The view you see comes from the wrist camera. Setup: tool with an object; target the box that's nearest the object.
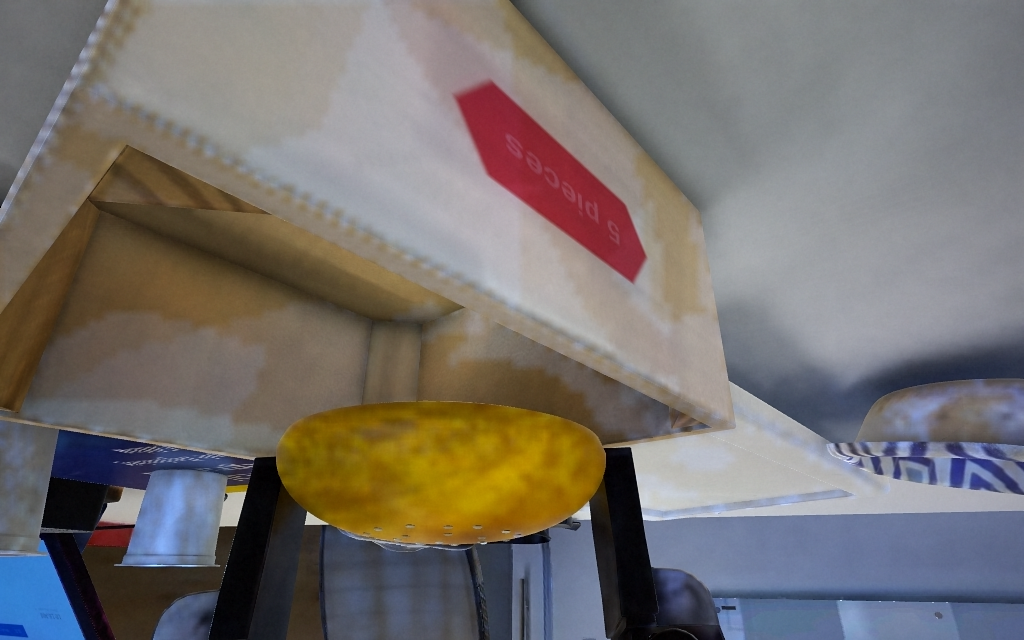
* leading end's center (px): (447, 443)
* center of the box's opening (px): (339, 415)
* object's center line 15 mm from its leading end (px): (443, 510)
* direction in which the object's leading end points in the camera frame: [0.00, -0.90, 0.44]
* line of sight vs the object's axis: 77°
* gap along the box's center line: 4 mm
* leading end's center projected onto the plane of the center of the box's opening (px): (448, 425)
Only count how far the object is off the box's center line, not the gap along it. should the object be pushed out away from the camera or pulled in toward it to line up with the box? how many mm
pulled in toward the camera, 3 mm
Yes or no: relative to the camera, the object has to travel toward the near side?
Yes
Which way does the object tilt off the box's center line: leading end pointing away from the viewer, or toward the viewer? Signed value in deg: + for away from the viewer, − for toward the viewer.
1
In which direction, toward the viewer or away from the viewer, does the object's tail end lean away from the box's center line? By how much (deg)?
1° toward
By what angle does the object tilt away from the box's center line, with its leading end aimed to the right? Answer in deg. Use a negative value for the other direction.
-1
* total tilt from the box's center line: 1°
